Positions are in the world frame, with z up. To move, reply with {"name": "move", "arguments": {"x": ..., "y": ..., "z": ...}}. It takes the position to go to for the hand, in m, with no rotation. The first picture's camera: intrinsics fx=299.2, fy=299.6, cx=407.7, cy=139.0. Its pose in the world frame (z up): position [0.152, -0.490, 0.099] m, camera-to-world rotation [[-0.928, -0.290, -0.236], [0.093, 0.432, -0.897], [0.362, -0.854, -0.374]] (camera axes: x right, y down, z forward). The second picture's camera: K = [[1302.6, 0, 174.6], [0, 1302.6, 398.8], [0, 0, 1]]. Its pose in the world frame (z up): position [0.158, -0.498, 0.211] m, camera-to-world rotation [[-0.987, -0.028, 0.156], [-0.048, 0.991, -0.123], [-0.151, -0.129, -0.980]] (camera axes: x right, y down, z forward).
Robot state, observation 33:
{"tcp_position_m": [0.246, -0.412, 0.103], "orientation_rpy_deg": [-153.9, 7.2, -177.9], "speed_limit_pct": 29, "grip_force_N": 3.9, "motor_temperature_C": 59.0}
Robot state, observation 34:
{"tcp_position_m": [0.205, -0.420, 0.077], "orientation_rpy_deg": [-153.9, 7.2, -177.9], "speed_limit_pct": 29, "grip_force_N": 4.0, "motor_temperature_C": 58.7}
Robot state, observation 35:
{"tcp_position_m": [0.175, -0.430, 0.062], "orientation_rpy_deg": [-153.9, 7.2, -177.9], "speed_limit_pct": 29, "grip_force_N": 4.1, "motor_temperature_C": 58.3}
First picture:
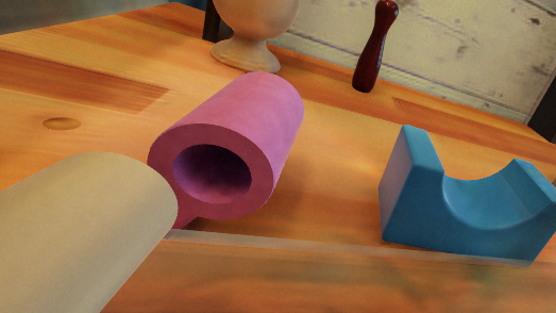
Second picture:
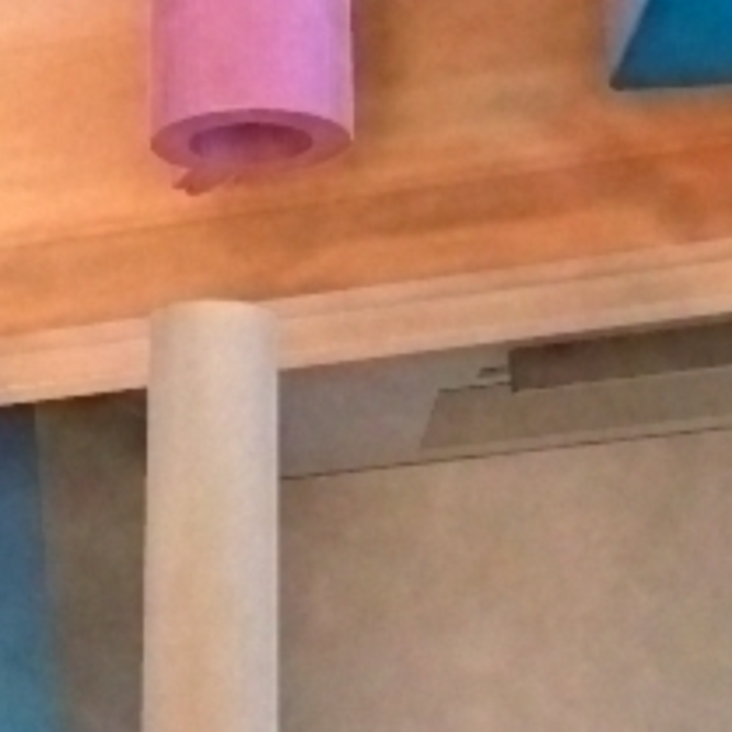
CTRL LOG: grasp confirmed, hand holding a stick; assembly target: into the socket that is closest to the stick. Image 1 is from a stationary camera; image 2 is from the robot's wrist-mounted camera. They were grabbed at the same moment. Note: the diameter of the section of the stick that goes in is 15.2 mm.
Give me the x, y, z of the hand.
[0.175, -0.430, 0.062]
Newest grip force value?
4.1 N
